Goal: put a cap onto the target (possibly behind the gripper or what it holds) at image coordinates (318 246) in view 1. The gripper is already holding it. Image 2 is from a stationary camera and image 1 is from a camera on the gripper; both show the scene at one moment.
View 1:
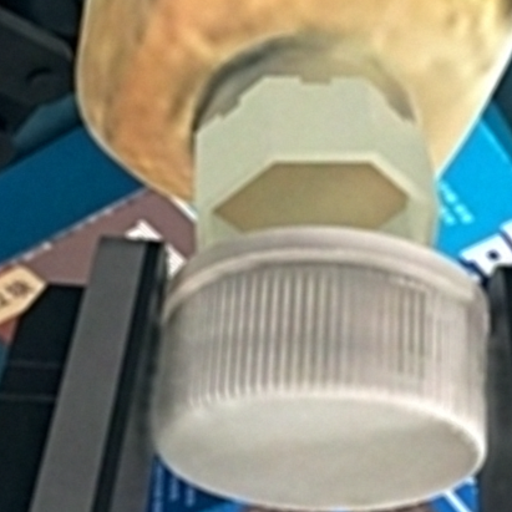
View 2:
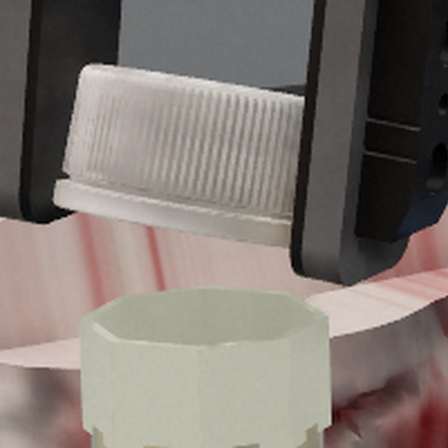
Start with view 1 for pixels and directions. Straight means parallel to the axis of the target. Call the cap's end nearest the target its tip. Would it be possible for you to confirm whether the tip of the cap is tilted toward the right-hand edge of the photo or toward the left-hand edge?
It is tilted toward the right-hand edge.
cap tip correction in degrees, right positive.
-7.4
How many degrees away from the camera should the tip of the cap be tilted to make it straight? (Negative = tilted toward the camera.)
14.2°
